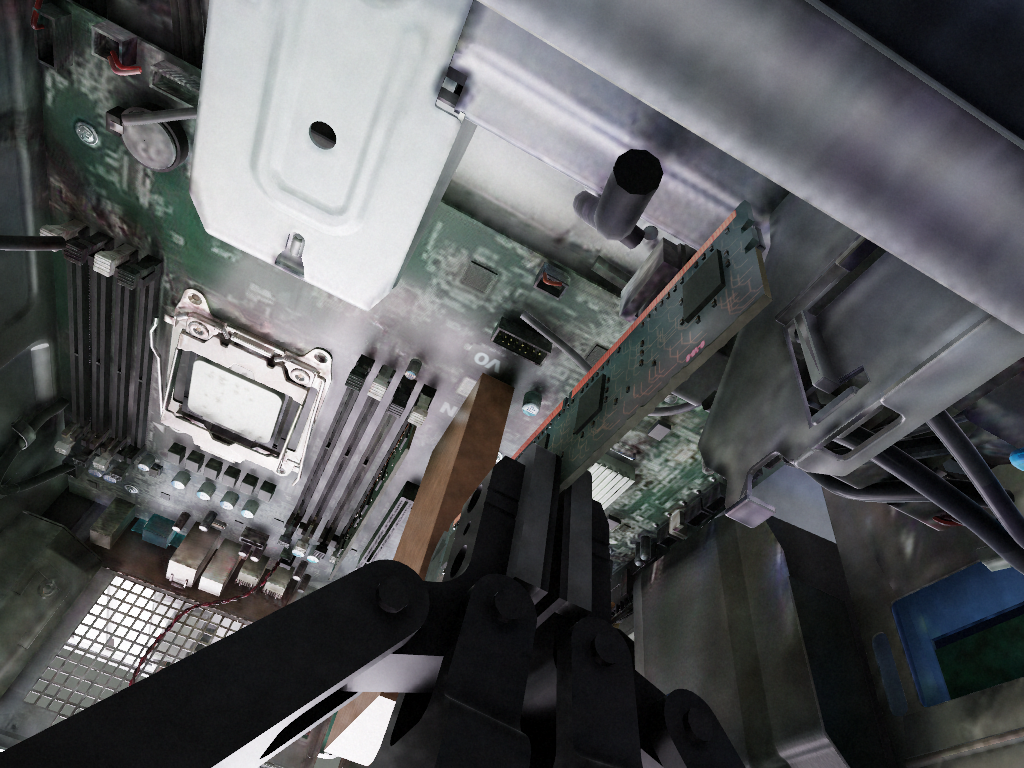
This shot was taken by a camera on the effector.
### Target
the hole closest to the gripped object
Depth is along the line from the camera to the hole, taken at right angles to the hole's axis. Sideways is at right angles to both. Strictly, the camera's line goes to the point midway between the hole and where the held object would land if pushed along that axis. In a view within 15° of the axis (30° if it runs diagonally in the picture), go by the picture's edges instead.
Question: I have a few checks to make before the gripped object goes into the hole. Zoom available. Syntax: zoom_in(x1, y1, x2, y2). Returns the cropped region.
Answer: zoom_in(270, 280, 640, 650)
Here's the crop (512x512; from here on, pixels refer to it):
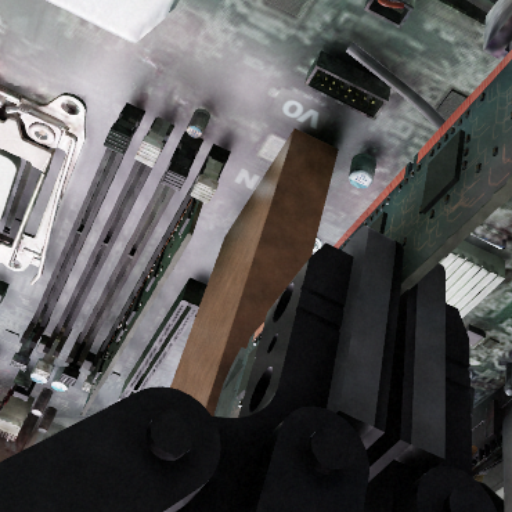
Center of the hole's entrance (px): [225, 420]
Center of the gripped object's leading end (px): [234, 396]
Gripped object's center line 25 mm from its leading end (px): [282, 348]
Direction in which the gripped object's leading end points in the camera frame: [-0.46, 0.59, 0.66]
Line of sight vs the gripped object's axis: 32°
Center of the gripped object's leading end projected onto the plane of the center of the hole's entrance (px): [224, 409]
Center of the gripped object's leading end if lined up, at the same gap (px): [235, 408]
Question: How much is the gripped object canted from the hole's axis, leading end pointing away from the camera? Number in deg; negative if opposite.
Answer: 1
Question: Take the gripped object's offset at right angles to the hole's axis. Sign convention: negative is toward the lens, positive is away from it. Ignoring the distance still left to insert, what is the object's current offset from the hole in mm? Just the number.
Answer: 2.0
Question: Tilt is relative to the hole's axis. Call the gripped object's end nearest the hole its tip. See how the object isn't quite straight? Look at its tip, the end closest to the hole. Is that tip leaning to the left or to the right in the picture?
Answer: Left
